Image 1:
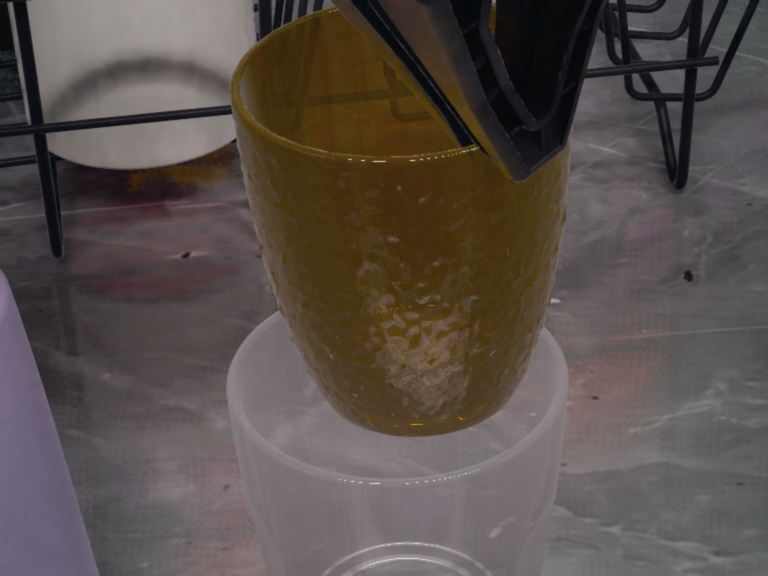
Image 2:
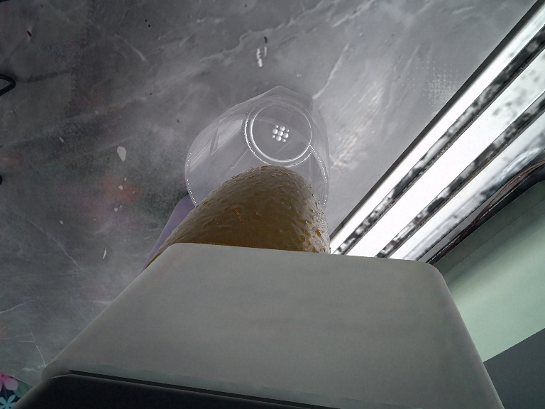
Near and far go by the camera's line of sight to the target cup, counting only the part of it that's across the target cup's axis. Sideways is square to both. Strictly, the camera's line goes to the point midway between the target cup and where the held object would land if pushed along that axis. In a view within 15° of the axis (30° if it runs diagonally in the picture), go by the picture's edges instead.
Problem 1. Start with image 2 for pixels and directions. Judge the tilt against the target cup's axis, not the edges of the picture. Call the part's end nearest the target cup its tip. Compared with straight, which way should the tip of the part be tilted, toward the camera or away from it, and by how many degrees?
Away from the camera, 2°

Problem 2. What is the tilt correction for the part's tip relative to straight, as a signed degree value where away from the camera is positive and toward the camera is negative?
+2°

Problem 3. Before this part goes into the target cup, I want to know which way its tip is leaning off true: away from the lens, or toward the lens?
Toward the lens

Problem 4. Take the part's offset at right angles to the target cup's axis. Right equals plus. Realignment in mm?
-14 mm

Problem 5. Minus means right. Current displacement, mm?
-14 mm
